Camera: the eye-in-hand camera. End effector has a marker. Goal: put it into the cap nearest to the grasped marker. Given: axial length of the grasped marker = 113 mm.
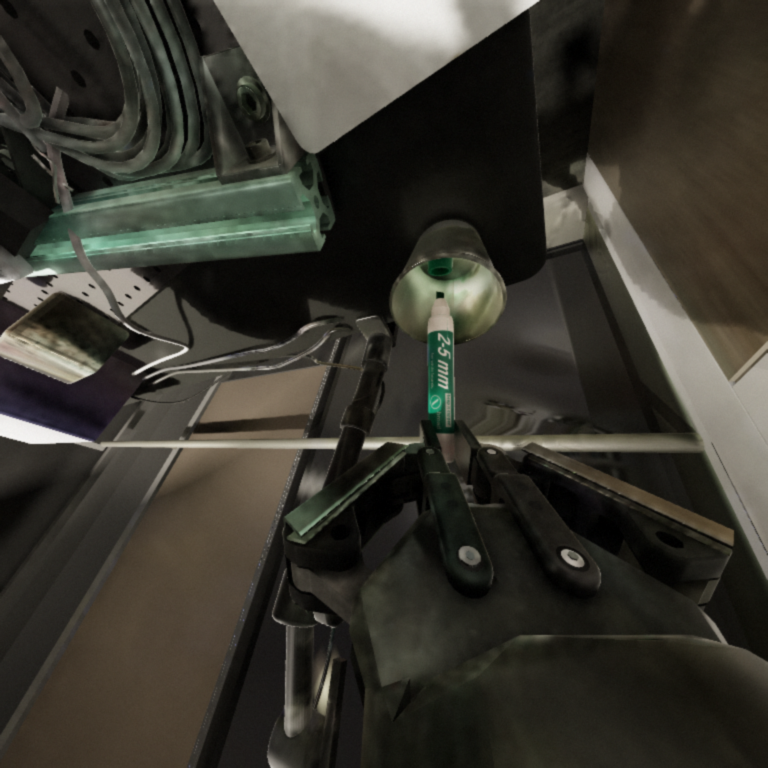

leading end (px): (439, 291)
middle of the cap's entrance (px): (439, 271)
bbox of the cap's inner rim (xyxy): [430, 267, 449, 275]
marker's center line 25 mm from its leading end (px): (439, 326)
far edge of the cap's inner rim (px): (439, 275)
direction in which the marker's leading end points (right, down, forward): [0.02, -0.99, 0.14]

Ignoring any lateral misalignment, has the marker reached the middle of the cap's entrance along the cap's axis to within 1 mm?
no
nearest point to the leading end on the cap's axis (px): (439, 291)
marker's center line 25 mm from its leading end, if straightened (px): (438, 328)
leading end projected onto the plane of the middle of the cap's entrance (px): (439, 271)

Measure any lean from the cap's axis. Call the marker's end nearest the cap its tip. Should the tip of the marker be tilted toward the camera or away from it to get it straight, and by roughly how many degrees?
Toward the camera, 9°

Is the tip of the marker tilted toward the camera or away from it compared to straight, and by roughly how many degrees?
Away from the camera, 9°

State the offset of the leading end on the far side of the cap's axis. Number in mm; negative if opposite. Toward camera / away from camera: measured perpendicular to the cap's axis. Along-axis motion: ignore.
-0.2
